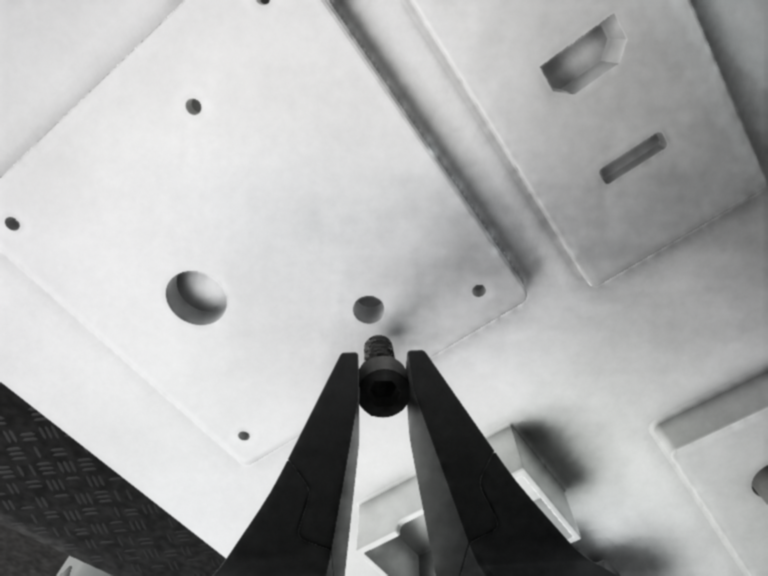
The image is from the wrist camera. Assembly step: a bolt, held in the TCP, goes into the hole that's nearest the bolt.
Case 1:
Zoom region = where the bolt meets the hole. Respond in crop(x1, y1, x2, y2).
crop(250, 250, 450, 450)
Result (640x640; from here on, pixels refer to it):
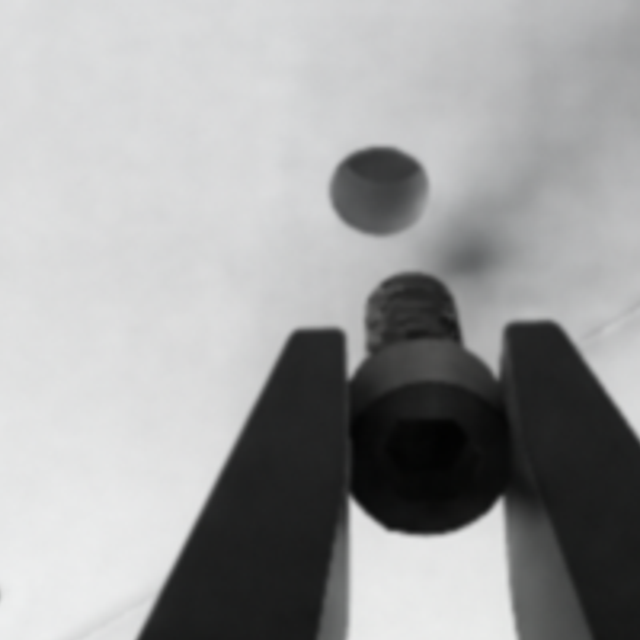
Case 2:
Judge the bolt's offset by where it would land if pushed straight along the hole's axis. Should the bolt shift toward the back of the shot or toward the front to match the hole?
Toward the front
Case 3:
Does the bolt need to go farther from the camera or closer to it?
Closer to the camera, by 9.0 mm.
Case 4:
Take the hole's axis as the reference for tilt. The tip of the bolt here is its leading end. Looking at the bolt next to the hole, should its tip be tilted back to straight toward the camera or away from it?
Its tip should be tilted back toward the camera.
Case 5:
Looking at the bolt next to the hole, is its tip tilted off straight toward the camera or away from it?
Its tip is tilted off away from the camera.
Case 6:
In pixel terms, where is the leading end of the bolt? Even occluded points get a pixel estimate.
[409, 312]
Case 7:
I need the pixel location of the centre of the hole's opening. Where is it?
[380, 192]
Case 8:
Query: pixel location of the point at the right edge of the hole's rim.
[430, 195]
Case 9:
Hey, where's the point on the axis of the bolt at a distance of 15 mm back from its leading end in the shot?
[418, 383]
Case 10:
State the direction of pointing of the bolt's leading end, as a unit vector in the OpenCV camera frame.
[-0.06, -0.27, 0.96]
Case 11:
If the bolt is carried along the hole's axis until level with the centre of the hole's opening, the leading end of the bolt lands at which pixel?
[411, 279]
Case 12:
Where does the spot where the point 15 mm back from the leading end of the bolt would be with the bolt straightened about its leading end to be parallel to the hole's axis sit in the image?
[405, 412]
